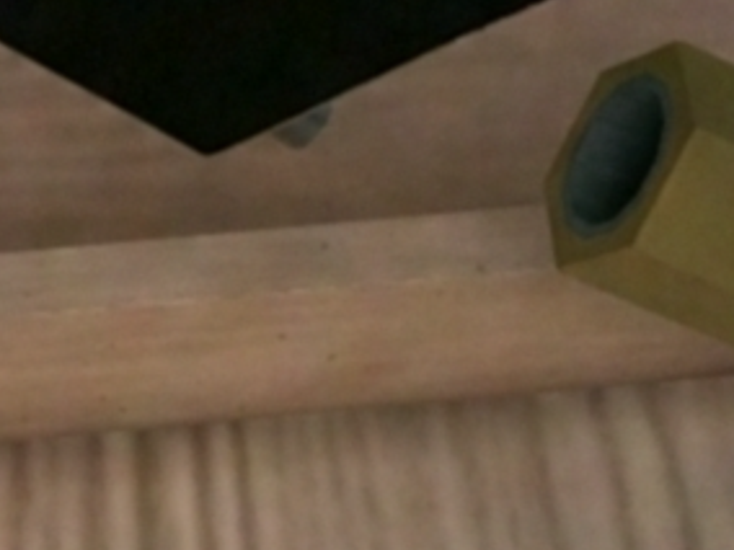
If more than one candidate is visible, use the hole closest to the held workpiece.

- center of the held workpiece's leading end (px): (312, 121)
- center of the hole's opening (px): (615, 156)
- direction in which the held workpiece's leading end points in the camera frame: [0.78, 0.43, 0.45]
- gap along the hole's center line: 17.7 mm
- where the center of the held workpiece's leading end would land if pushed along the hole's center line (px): (523, 213)

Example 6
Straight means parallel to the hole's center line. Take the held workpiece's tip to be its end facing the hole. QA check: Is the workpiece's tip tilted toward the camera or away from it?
The tip is tilted 4° away from the camera.

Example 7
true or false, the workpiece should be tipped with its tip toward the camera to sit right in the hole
true

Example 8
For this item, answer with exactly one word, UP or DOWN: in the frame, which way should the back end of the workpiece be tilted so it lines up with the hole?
DOWN

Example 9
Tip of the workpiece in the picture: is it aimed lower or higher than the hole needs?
lower

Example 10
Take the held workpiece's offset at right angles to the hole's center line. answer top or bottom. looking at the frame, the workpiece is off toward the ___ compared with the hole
bottom

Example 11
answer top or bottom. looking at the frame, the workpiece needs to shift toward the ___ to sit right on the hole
top

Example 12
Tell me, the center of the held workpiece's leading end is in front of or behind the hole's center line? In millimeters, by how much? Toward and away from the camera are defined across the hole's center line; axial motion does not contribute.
behind, 8.5 mm

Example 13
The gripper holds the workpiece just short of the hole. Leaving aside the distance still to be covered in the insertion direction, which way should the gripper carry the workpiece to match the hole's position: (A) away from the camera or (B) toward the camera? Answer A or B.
B
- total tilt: 10°
